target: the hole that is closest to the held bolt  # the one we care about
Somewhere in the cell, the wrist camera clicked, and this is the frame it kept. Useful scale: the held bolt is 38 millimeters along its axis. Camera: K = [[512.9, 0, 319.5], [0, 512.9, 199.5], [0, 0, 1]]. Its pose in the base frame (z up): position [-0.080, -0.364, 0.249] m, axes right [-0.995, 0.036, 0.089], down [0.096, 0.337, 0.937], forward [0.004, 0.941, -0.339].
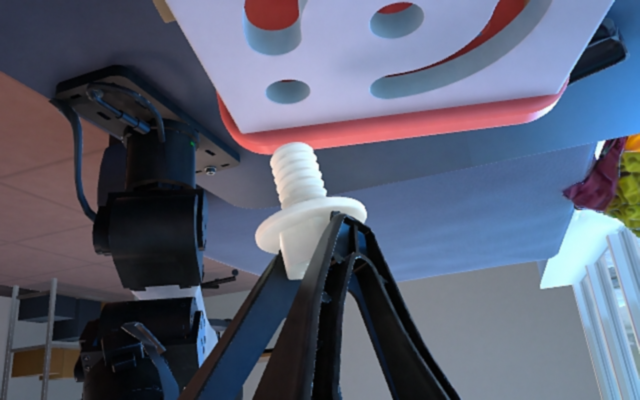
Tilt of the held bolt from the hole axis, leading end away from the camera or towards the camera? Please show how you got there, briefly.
Leading end at (291, 151)
30 mm back along its center line: (315, 239)
If it were straight, that would be at (298, 244)
The difference has a component of 2.5 px towards the camera
At about 0.92 px/mm, that's 2.5 / 0.92 = 2.7 mm
Its back end leans asin(2.7 / 30) = 5° that way, so its leading end points away from the camera
So: Away
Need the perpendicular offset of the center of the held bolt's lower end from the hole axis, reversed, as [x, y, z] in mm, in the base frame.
[0.0, 8.9, 0.0]
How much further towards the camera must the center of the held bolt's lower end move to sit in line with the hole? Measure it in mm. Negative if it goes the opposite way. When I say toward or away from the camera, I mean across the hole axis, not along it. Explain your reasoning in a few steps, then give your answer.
Leading end at (291, 151), hole at (288, 92)
Gap along the axis ≈ 26.7 mm
Pushed straight in, it lands at (285, 77)
Its miss has a component of 14.6 px towards the camera
Scale that way ≈ 1.65 px/mm
Offset = 14.6 / 1.65 = 8.8 mm
So: -8.8
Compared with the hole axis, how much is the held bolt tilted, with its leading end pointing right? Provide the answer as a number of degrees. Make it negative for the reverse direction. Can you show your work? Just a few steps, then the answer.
Leading end at (291, 151)
30 mm back along its center line: (315, 239)
If it were straight, that would be at (298, 244)
The difference has a component of 17.0 px right
At about 3.47 px/mm, that's 17.0 / 3.47 = 4.9 mm
Its back end leans asin(4.9 / 30) = 9° that way, so its leading end points left
So: -9
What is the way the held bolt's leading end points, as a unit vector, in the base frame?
[0.17, 0.08, -0.98]
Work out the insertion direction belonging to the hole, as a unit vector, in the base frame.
[0.00, 0.00, -1.00]
